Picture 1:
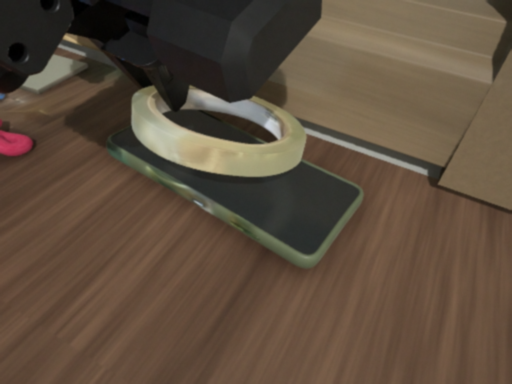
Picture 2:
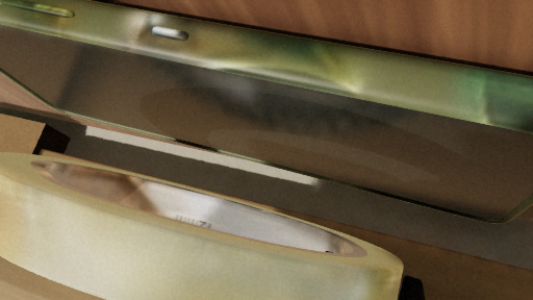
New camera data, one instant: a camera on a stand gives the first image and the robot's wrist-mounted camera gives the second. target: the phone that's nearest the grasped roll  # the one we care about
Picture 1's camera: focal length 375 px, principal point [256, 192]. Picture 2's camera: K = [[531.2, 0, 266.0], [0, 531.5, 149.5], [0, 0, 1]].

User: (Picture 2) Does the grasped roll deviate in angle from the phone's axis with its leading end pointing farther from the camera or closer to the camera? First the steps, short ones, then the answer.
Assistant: If it were straight, the grasped roll would be seen about 82° from end-on
It's seen about 95° from end-on
Its back end leans 95 - 82 = 13° farther from the camera, so its leading end points closer to the camera
So: closer
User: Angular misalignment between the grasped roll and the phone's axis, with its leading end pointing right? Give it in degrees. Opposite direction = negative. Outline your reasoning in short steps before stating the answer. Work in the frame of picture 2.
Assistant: Leading end at [201, 200]
10 mm back along its center line: [191, 239]
If it were straight, that would be at [188, 239]
The difference has a component of 3.3 px right
At about 4.04 px/mm, that's 3.3 / 4.04 = 0.8 mm
Its back end leans asin(0.8 / 10) = 5° that way, so its leading end points left
So: -5
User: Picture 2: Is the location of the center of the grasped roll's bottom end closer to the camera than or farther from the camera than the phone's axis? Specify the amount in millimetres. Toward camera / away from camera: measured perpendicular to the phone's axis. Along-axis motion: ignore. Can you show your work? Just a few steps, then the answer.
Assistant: Picture 2: leading end at [201, 200], phone at [226, 123]
Picture 1: leading end at [220, 135], phone at [231, 162]
Let g be the gap along the axis, d the offset away from picture 2's camera, and s the offset to the right in picture 2
s ≈ 0.6 mm
In picture 2 it looks 20.3 mm out along the axis: 0.96 g + 0.28 d = 20.3
In picture 1 it looks -7.6 mm across the axis (right is positive): 0.84 d - 0.54 s = -7.6
Solving: g = 23.7 mm, d = -8.7 mm
So: closer, 8.7 mm
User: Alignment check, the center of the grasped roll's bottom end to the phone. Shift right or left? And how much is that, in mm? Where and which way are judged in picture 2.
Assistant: left, 0.6 mm
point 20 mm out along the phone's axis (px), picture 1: [233, 137]
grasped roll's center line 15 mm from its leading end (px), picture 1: [224, 112]
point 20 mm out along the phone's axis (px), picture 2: [202, 191]
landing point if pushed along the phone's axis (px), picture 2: [231, 116]
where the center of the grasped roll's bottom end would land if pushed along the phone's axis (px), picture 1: [219, 165]
